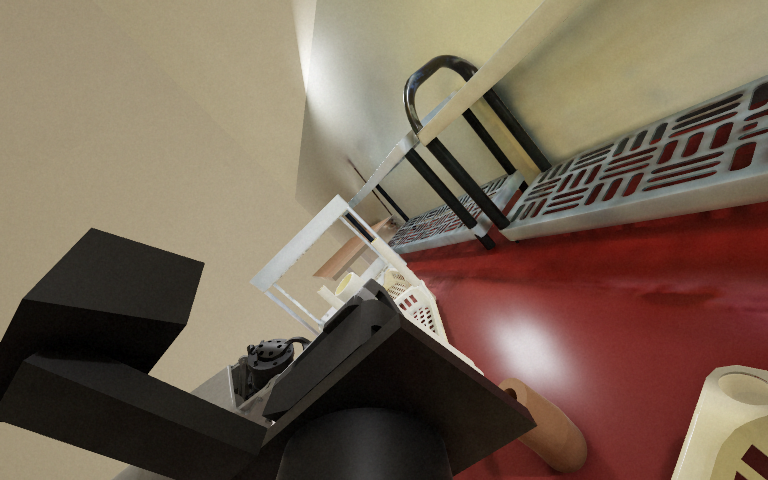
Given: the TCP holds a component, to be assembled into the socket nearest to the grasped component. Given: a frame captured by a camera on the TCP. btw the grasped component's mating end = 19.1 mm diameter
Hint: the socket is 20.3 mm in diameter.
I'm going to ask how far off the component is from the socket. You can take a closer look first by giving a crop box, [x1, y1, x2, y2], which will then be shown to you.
[440, 340, 540, 440]
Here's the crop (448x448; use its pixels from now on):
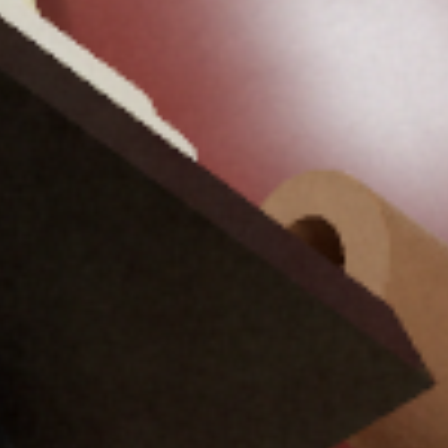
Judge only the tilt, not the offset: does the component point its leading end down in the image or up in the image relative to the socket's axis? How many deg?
0°
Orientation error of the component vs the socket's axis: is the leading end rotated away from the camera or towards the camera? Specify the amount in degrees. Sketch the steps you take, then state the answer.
If it were straight, the component would be seen about 61° from end-on
It's seen about 42° from end-on
Its tail end leans 61 - 42 = 19° towards the camera, so its leading end points away from the camera
Final answer: 19° away
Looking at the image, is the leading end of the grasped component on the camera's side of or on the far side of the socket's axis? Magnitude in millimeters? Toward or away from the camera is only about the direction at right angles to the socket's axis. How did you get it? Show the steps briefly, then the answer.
Leading end at (163, 172), socket at (302, 271)
Gap along the axis ≈ 29.2 mm
Pushed straight in, it lands at (293, 265)
Its miss has a component of 10.1 px away from the camera
Scale that way ≈ 3.91 px/mm
Offset = 10.1 / 3.91 = 2.6 mm
Final answer: 2.6 mm to the far side
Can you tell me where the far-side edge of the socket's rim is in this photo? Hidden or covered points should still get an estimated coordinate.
(270, 248)
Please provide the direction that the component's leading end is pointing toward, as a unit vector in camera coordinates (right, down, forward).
[0.74, 0.61, 0.27]
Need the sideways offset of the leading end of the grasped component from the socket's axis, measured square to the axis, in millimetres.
2.6
